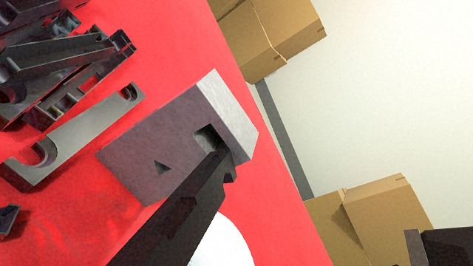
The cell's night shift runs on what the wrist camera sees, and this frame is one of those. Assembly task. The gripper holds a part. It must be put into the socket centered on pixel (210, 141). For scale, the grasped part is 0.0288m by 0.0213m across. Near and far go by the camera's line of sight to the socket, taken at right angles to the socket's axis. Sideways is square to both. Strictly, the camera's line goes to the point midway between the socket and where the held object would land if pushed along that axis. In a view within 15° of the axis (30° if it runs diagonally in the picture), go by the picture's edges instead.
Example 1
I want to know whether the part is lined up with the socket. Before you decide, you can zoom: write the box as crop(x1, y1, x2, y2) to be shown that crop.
crop(130, 76, 320, 266)
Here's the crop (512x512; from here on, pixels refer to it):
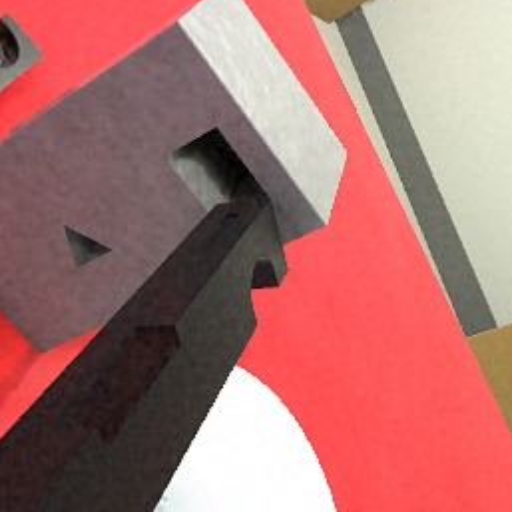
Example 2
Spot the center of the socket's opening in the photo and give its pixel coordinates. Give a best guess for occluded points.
(216, 177)
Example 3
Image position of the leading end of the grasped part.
(252, 237)
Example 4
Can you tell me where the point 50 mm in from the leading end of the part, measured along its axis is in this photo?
(197, 313)
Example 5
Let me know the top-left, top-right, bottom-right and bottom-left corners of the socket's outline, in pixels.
(164, 156), (216, 126), (269, 197), (217, 223)
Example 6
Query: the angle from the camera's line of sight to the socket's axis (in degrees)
36°
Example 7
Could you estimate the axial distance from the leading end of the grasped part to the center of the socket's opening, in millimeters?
4.8 mm
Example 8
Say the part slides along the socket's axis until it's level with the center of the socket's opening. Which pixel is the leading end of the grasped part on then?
(256, 229)
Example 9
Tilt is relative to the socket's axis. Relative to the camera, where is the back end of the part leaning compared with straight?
Toward the camera
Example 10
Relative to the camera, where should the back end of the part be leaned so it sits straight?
Away from the camera
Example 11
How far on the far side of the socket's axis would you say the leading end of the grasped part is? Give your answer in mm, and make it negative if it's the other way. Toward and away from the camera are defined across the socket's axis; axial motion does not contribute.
13.0
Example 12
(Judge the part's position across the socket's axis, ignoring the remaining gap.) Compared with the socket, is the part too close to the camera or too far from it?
Too far
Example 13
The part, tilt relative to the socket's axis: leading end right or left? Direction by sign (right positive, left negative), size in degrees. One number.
7
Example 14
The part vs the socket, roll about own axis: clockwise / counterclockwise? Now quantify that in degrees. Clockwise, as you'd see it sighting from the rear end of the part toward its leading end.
Clockwise, 19°
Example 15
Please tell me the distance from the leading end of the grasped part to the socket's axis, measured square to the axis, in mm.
25.1 mm
